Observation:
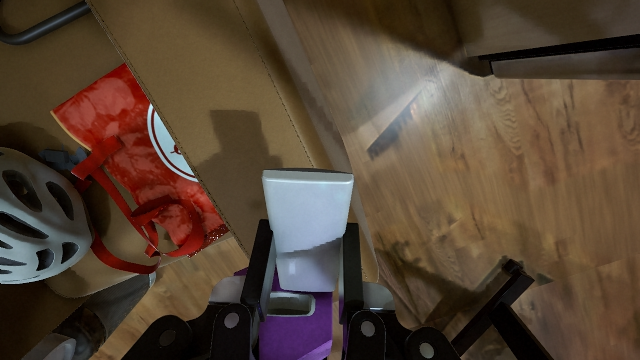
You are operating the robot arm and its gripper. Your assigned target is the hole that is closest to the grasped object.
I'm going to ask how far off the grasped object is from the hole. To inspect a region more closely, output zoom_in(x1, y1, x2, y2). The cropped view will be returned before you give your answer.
zoom_in(180, 150, 390, 360)
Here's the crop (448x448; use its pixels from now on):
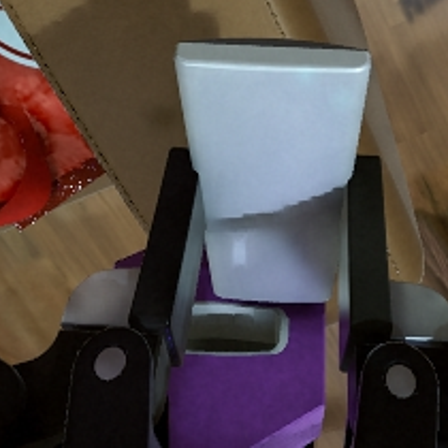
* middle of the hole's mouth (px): [211, 327]
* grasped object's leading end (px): [273, 289]
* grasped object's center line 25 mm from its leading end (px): [272, 246]
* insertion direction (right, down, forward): [-0.02, 0.70, 0.71]
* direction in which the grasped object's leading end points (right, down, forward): [-0.03, 0.70, 0.71]
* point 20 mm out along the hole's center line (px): [204, 296]
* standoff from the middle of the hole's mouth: 5 mm
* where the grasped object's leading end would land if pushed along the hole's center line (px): [273, 298]
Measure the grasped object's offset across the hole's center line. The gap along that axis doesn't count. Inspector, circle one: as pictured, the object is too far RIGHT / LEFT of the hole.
Right
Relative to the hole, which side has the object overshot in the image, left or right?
Right
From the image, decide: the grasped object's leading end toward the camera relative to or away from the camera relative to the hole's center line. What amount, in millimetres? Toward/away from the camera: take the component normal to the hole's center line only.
5 mm away
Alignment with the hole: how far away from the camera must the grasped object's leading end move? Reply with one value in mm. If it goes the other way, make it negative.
-5
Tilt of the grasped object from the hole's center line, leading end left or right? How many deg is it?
1° left
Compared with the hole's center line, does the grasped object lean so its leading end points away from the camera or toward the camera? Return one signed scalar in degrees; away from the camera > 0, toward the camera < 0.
0
